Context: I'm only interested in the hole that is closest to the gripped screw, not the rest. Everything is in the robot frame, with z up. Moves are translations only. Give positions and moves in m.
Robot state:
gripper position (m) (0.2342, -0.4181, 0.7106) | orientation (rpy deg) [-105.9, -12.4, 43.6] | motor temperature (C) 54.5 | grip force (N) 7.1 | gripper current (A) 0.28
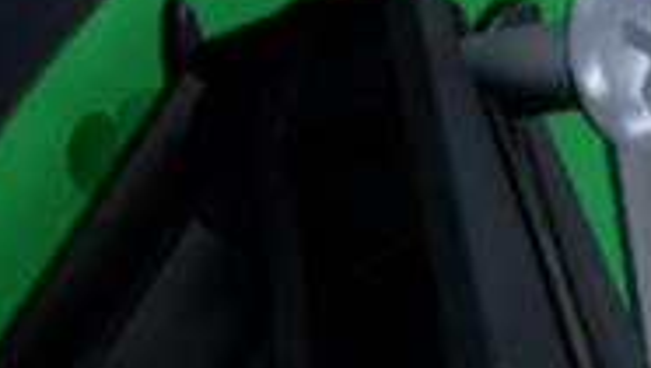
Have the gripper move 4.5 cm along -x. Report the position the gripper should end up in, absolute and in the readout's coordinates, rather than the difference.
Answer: (0.1892, -0.4181, 0.7106)
